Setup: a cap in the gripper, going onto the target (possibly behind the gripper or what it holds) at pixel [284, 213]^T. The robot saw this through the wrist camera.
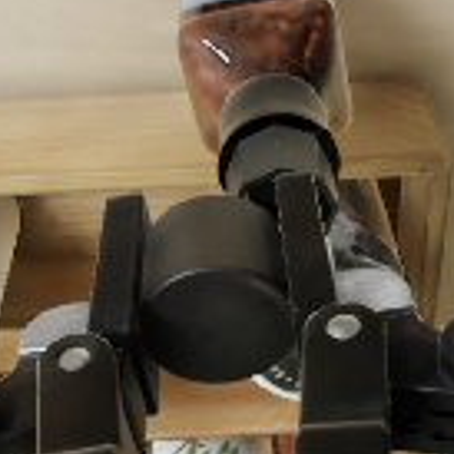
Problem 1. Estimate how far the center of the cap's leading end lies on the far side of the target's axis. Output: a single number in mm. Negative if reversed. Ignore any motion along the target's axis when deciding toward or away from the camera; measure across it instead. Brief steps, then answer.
Leading end at [215, 253], target at [284, 213]
Gap along the axis ≈ 14.2 mm
Pushed straight on, it lands at [214, 207]
Its miss has a component of 12.0 px to the near side
Scale that way ≈ 4.16 px/mm
Offset = 12.0 / 4.16 = 2.9 mm
=> -2.9

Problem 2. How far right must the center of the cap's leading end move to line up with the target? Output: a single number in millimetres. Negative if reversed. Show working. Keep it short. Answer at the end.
Leading end at [215, 253], target at [284, 213]
Gap along the axis ≈ 14.2 mm
Pushed straight on, it lands at [214, 207]
Its miss has a component of 69.2 px left
Scale that way ≈ 5.17 px/mm
Offset = 69.2 / 5.17 = 13.4 mm
=> 13.4

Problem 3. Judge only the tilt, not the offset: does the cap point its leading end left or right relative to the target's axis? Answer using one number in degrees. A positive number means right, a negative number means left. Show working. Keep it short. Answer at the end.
Leading end at [215, 253]
20 mm back along its center line: [219, 329]
If it were straight, that would be at [218, 329]
The difference has a component of 0.8 px right
At about 6.12 px/mm, that's 0.8 / 6.12 = 0.1 mm
Its back end leans asin(0.1 / 20) = 0° that way
=> 0

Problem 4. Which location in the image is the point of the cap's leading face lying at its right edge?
[288, 246]

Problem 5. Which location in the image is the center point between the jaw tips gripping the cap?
[215, 225]

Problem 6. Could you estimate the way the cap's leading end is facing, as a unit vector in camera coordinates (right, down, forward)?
[-0.08, -0.50, 0.86]

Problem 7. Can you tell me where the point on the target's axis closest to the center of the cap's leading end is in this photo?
[290, 259]

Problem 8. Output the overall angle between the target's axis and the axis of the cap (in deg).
0°
